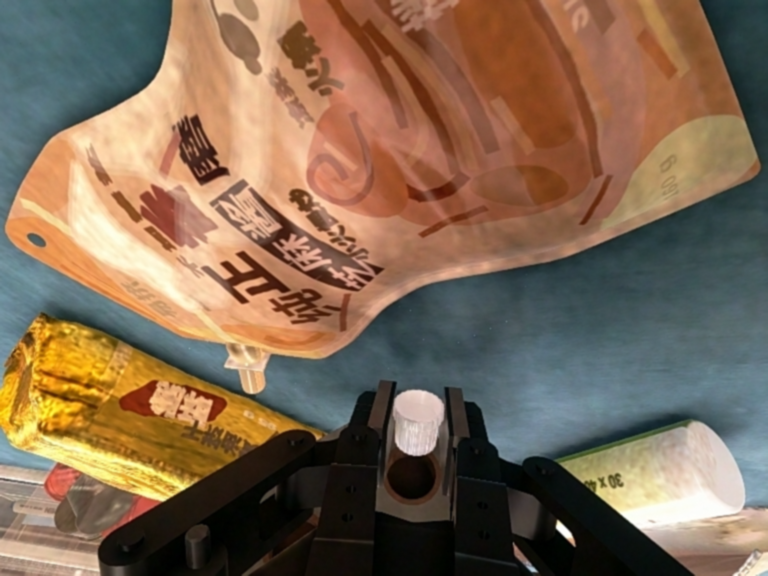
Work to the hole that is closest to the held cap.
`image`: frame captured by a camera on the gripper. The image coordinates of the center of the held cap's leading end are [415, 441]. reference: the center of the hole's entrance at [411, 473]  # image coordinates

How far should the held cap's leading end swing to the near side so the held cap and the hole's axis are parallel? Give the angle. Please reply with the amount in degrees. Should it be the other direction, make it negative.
-26
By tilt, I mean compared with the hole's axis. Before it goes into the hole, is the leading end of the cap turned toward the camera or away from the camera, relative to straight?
toward
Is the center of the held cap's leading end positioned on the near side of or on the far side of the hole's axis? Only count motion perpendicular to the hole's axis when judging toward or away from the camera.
far side
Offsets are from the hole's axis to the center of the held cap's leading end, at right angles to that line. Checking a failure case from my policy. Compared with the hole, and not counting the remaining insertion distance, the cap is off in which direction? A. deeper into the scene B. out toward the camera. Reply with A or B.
A
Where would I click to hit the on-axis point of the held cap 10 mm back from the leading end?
[417, 421]
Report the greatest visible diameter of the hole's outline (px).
51 px
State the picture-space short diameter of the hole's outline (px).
49 px
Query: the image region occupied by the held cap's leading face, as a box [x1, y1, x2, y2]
[394, 427, 435, 456]
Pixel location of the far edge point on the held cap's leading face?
[418, 427]
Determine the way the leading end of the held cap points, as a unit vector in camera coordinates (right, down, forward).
[-0.04, 0.90, 0.43]
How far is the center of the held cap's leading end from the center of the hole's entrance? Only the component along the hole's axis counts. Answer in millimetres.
28 mm
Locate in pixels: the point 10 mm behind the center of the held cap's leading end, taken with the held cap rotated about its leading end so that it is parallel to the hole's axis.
[417, 431]
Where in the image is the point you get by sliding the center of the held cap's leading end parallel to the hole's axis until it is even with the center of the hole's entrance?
[410, 465]
